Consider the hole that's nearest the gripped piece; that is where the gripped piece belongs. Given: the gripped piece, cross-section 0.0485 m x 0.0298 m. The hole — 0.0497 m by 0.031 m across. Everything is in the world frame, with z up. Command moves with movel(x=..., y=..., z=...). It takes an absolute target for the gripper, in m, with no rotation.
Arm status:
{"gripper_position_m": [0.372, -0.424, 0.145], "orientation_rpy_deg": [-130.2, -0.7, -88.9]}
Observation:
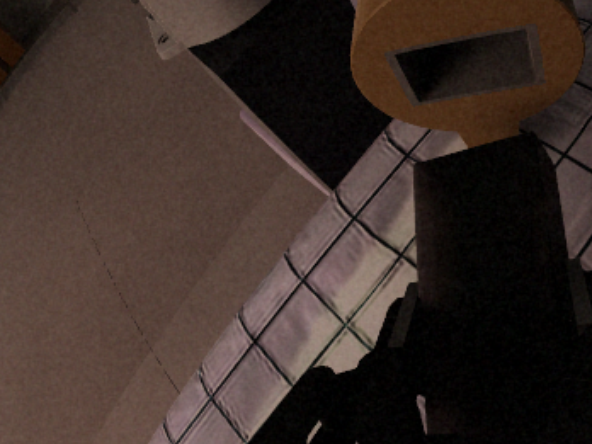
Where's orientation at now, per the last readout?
[-130.2, -0.7, -88.9]
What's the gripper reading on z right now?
0.145 m
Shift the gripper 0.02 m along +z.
movel(x=0.372, y=-0.424, z=0.165)
